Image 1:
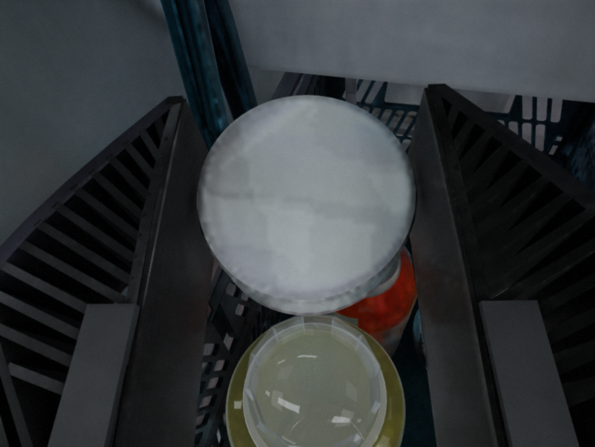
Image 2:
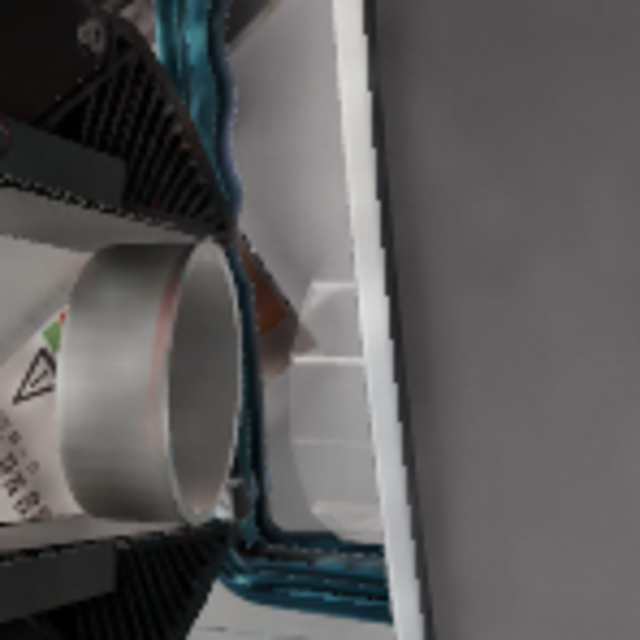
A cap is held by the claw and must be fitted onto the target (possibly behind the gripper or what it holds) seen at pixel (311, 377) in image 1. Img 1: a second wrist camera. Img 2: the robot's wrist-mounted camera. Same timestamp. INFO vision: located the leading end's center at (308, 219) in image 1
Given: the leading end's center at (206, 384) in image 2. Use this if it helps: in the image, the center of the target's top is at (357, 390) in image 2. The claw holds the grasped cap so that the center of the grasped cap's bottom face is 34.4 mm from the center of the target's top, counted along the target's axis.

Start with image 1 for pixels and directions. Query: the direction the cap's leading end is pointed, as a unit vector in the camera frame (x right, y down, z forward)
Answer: [0.06, 0.35, 0.94]
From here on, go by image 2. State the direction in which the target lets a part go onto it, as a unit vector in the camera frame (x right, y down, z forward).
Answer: [0.97, 0.05, -0.24]
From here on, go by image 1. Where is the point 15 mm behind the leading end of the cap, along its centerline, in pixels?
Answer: (305, 188)
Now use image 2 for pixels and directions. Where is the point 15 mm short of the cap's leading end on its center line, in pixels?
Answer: (106, 381)
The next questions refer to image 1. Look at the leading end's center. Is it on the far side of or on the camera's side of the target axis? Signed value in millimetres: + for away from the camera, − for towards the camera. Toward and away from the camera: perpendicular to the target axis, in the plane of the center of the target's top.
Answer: 23
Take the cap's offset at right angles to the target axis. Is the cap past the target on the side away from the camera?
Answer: Yes
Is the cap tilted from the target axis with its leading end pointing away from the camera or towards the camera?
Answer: away
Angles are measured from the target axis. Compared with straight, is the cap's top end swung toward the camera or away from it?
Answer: The top end is swung toward the camera.
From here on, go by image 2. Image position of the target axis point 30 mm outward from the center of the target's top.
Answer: (139, 386)
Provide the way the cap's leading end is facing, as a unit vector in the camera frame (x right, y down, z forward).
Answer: [1.00, 0.04, 0.04]
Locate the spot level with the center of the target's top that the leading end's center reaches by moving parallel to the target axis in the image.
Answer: (433, 389)
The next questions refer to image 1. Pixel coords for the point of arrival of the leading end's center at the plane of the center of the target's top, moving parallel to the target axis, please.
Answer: (313, 292)
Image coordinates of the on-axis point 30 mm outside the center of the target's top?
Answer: (306, 333)
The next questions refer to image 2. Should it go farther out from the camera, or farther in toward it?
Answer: Farther in toward the camera, 23 mm.
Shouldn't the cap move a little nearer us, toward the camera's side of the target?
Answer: Yes
